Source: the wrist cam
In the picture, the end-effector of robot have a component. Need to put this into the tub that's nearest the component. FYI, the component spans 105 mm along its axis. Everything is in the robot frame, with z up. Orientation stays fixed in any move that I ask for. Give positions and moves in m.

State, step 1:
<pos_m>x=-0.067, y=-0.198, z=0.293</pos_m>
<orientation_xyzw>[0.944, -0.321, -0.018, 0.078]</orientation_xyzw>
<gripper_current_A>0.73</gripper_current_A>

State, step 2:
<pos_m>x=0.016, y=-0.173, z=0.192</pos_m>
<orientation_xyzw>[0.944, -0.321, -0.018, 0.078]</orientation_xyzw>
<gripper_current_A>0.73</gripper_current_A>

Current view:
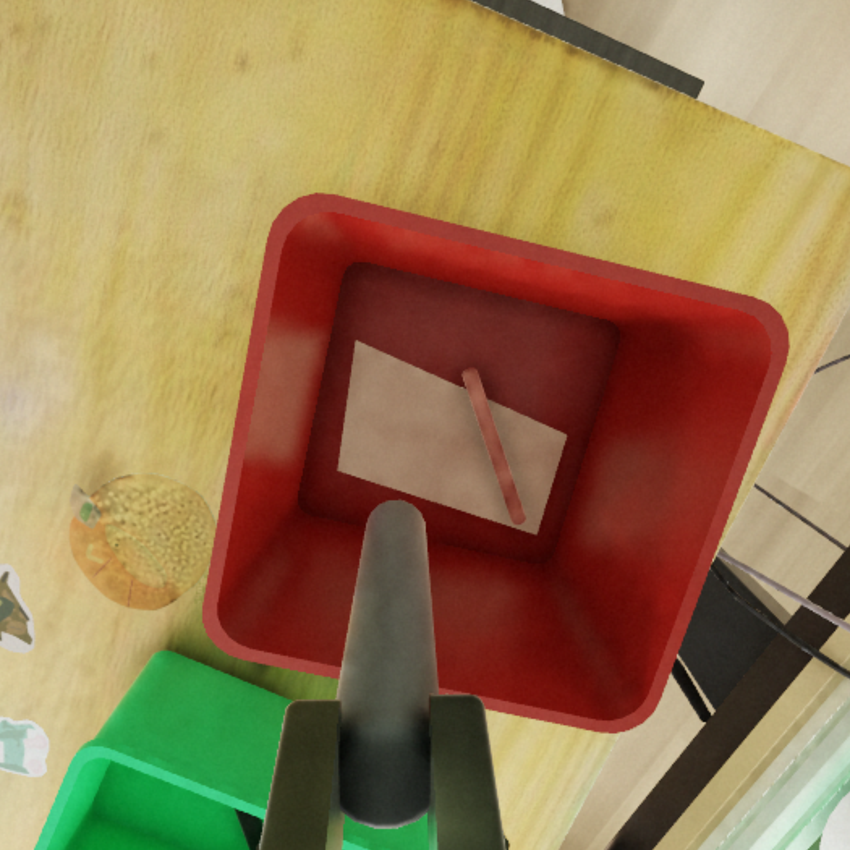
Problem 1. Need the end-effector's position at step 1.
x=-0.067, y=-0.198, z=0.293
